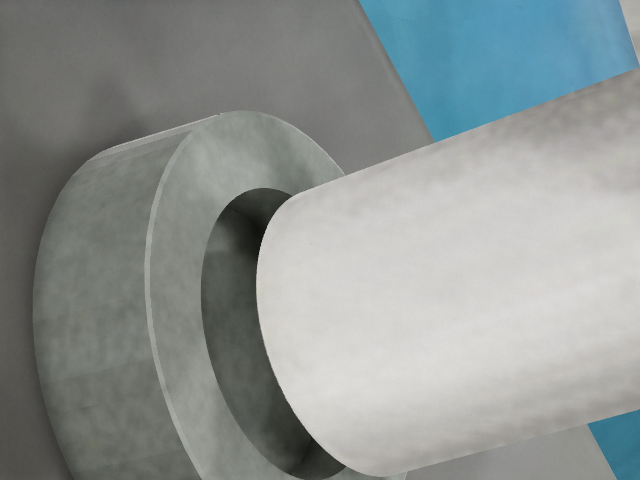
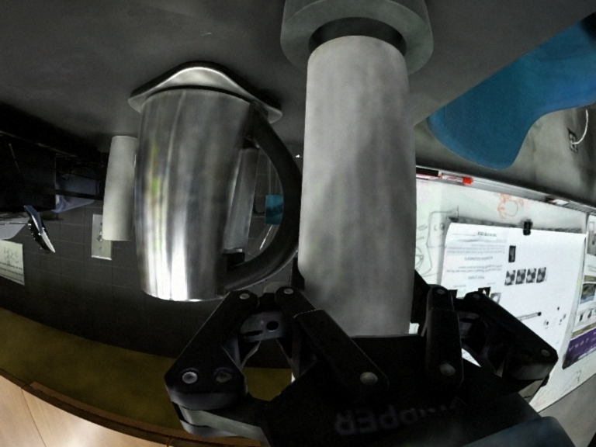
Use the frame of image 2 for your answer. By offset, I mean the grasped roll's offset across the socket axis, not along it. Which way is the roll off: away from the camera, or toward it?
away

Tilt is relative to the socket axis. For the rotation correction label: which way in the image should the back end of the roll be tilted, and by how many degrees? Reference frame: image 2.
Left, 2°

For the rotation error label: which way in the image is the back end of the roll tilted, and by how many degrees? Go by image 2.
Right, 2°

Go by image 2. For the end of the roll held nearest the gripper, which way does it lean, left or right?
right

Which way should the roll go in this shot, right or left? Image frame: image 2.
It should go right.

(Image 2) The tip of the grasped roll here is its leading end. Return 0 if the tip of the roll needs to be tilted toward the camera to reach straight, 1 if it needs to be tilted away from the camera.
0

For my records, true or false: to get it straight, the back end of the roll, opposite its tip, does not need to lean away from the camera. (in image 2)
False

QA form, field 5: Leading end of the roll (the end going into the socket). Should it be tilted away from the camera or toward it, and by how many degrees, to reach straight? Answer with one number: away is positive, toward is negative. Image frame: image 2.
-4°
